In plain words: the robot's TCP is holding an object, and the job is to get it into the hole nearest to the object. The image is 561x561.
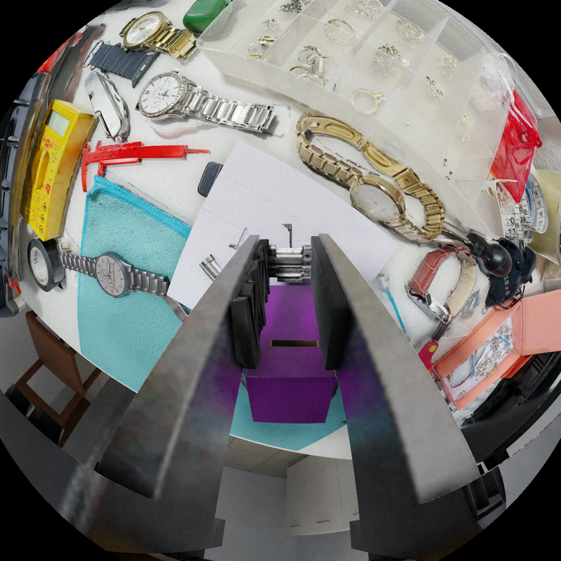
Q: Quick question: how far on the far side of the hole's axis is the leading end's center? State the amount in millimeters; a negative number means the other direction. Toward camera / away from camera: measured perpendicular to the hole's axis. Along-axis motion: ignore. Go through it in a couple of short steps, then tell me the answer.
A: Leading end at [289, 281], hole at [294, 343]
Gap along the axis ≈ 24.0 mm
Pushed straight in, it lands at [289, 330]
Its miss has a component of 12.8 px away from the camera
Scale that way ≈ 1.4 px/mm
Offset = 12.8 / 1.4 = 9.1 mm
So: 9.1
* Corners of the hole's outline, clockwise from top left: [272, 339], [316, 340], [317, 346], [271, 346]
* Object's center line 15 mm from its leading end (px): [289, 245]
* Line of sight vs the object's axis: 61 deg
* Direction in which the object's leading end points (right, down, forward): [0.03, 0.88, 0.48]
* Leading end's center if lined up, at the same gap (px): [295, 291]
